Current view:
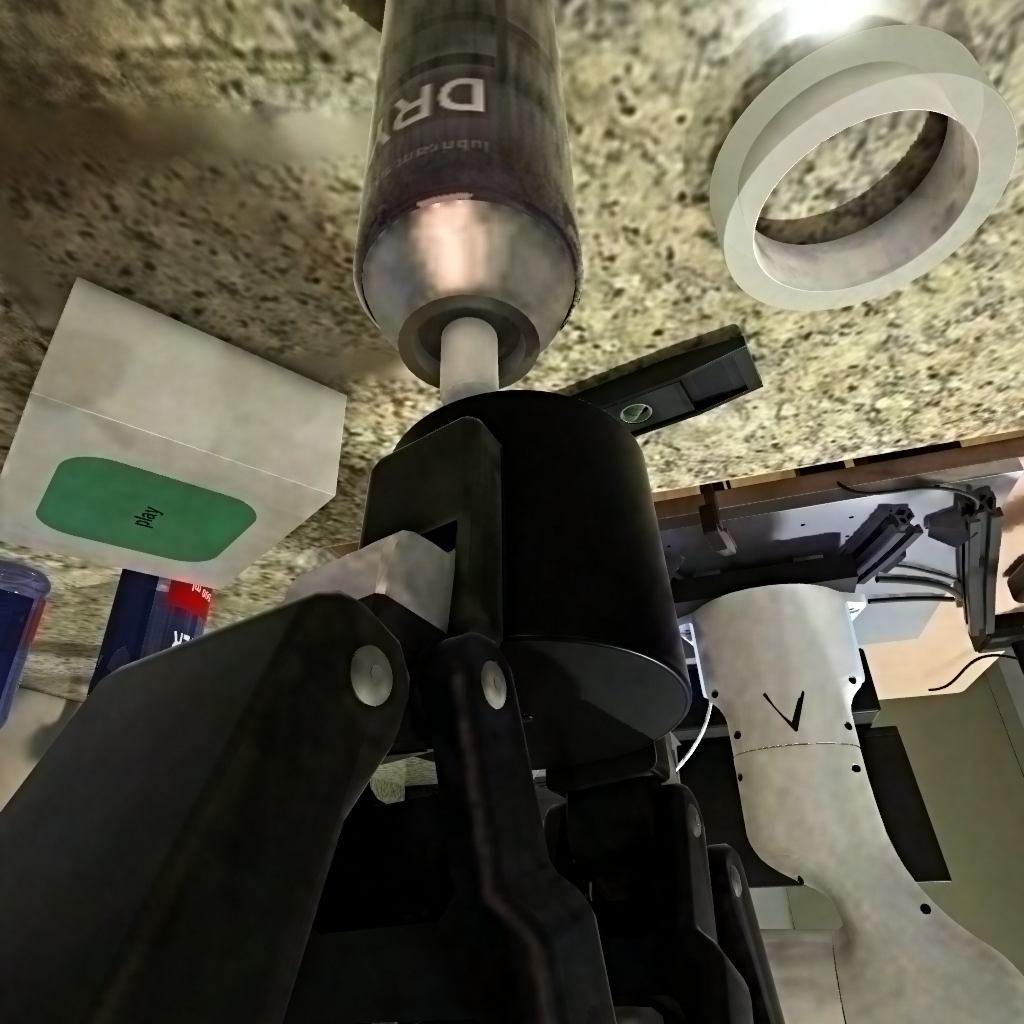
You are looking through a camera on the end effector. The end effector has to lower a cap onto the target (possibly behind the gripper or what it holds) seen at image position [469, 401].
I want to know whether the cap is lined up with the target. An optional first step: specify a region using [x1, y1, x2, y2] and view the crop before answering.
[320, 280, 720, 680]
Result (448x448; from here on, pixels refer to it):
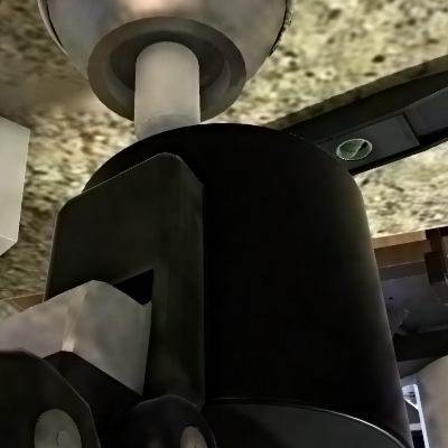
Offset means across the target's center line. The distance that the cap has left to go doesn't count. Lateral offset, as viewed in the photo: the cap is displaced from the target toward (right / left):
Right
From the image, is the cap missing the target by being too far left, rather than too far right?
No
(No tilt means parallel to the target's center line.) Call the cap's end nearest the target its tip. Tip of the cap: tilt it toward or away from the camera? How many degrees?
Toward, 10°
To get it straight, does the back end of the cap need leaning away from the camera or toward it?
Away from the camera
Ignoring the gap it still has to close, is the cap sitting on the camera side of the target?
No
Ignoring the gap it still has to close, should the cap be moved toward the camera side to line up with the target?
Yes
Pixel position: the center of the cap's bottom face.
(220,233)
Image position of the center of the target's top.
(167,135)
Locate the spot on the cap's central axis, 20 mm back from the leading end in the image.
(223,327)
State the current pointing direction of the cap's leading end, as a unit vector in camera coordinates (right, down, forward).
[-0.03, -0.78, 0.63]
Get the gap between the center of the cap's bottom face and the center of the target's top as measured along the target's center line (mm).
17
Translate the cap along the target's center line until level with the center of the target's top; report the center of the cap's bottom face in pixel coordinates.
(217,157)
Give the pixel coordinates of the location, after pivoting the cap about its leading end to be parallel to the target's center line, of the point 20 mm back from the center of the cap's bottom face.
(223,337)
